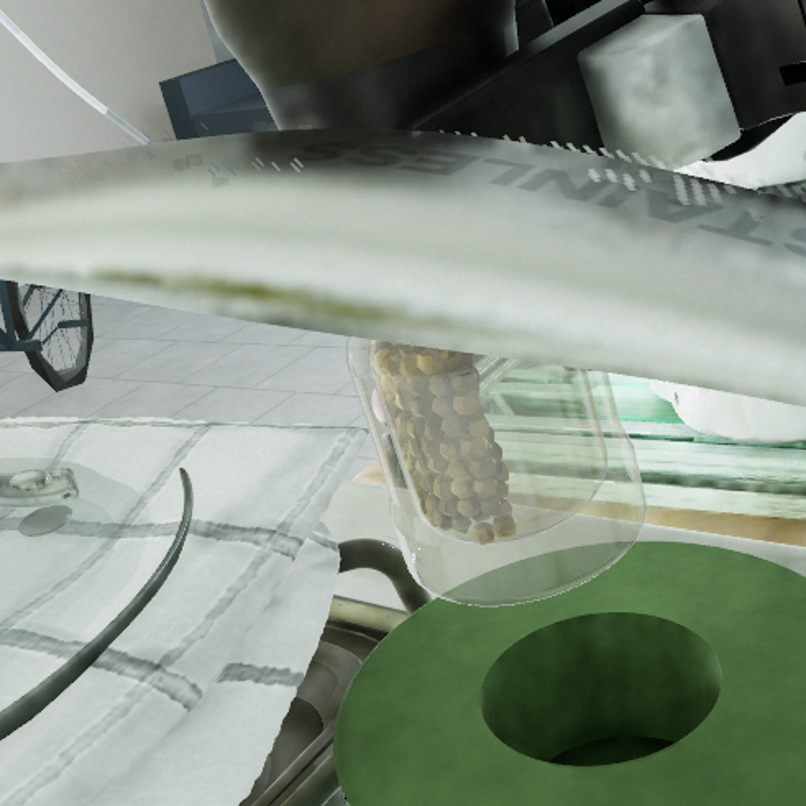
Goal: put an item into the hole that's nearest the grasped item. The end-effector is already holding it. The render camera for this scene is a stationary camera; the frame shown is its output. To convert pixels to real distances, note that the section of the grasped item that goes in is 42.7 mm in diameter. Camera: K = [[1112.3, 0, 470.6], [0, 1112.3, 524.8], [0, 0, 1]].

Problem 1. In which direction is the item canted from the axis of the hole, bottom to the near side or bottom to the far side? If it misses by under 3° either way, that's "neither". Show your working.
If it were straight, the item would be seen about 60° from end-on
It's seen about 60° from end-on
Its top leans 60 - 60 = 0°
Answer: neither

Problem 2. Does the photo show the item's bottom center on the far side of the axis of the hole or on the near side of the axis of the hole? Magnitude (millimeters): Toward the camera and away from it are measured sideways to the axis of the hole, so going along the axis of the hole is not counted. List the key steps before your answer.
Bottom at [527, 539], hole at [598, 682]
Gap along the axis ≈ 28.4 mm
Pushed straight in, it lands at [553, 669]
Its miss has a component of 20.4 px to the far side
Scale that way ≈ 3.34 px/mm
Offset = 20.4 / 3.34 = 6.1 mm
Answer: 6.1 mm to the far side

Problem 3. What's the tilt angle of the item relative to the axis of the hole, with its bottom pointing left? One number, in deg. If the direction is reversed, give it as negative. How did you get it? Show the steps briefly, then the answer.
Bottom at [527, 539]
50 mm back along its center line: [449, 266]
If it were straight, that would be at [471, 260]
The difference has a component of 23.1 px left
At about 6.58 px/mm, that's 23.1 / 6.58 = 3.5 mm
Its top leans asin(3.5 / 50) = 4° that way, so its bottom points right
Answer: -4

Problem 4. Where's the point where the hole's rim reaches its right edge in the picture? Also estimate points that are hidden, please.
[719, 660]

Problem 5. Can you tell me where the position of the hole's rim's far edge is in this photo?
[583, 614]

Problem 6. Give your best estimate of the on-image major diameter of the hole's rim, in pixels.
244

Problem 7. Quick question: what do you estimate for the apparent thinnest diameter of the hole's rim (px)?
151

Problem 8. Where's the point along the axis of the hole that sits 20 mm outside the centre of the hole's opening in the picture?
[582, 590]

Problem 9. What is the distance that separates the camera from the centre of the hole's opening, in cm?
20.4 cm

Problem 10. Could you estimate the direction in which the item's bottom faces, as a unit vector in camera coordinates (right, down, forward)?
[0.26, 0.84, 0.48]

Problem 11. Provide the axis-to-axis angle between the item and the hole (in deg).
4
